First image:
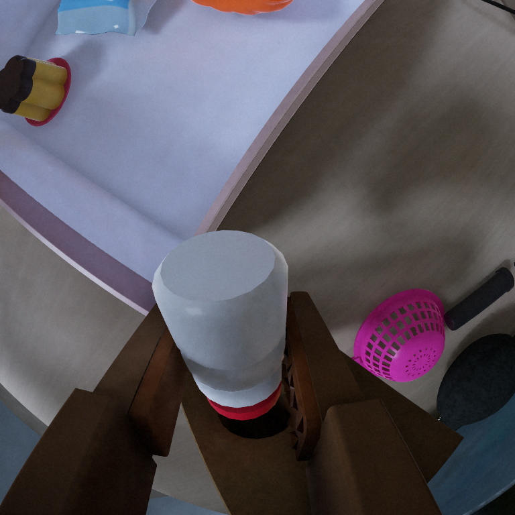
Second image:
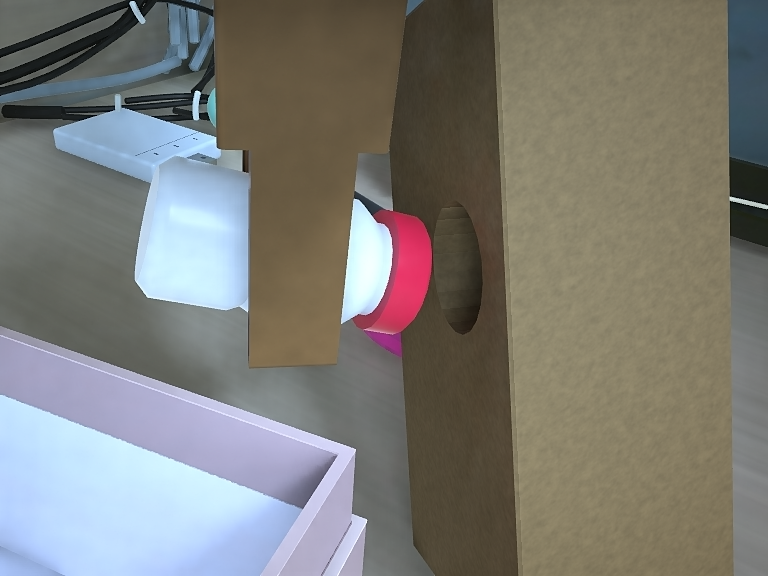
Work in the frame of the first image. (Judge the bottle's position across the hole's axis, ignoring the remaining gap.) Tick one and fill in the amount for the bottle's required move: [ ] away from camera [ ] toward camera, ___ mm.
Away from camera, 0.8 mm
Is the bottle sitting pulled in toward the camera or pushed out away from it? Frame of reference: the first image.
Pulled in toward the camera, 0.8 mm.
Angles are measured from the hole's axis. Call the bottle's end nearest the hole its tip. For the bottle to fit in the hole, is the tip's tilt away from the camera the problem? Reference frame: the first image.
Yes
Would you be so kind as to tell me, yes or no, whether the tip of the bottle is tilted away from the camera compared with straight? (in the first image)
Yes
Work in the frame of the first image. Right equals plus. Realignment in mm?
3.2 mm
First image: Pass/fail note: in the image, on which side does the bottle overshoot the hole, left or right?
Left
